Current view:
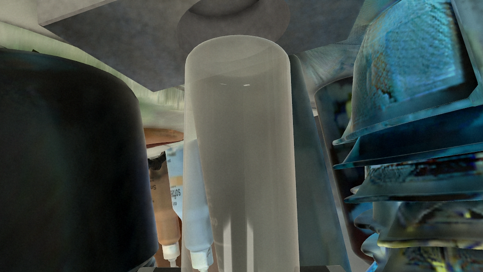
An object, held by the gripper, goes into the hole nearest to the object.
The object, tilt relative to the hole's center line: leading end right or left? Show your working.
Leading end at (237, 59)
50 mm back along its center line: (239, 199)
If it were straight, that would be at (265, 197)
The difference has a component of 25.4 px left
At about 2.99 px/mm, that's 25.4 / 2.99 = 8.5 mm
Its rear end leans asin(8.5 / 50) = 10° that way, so its leading end points right
=> right
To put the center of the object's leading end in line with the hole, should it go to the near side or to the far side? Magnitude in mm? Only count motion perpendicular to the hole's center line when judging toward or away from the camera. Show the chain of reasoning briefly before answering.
Leading end at (237, 59), hole at (233, 32)
Gap along the axis ≈ 7.1 mm
Pushed straight in, it lands at (233, 42)
Its miss has a component of 9.2 px to the far side
Scale that way ≈ 1.59 px/mm
Offset = 9.2 / 1.59 = 5.8 mm
=> near side, 5.8 mm
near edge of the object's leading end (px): (231, 31)
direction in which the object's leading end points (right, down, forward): [-0.02, -0.99, 0.15]
